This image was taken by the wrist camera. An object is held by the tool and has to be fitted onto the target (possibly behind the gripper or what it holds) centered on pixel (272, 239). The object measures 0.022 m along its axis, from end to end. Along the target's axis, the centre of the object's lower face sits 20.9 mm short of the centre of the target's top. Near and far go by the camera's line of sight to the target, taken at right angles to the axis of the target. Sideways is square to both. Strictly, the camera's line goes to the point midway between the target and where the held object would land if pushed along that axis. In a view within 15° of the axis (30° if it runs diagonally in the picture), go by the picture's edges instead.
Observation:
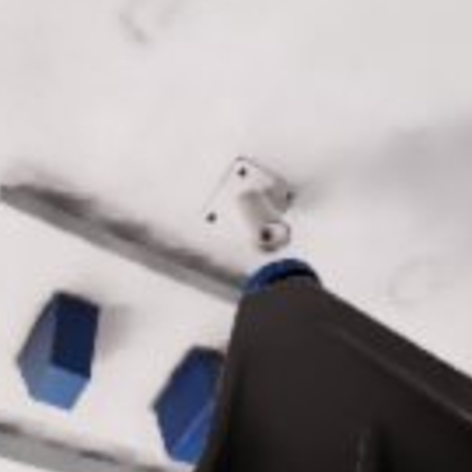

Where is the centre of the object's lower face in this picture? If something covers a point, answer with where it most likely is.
x=279, y=291
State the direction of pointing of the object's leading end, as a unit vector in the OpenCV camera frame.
[-0.36, -0.49, 0.79]
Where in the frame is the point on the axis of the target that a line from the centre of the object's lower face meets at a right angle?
x=311, y=295
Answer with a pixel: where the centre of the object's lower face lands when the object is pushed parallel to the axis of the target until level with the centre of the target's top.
x=243, y=234
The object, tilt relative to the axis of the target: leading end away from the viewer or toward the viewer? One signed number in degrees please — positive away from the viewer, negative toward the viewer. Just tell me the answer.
-4
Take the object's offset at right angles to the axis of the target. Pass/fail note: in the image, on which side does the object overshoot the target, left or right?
Left
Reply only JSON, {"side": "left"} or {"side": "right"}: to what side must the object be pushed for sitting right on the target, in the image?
{"side": "right"}
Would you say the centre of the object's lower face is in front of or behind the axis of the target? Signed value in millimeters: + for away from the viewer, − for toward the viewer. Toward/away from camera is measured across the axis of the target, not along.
-4.9
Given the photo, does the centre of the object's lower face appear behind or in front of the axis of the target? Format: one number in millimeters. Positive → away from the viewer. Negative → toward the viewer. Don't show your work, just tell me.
-4.9
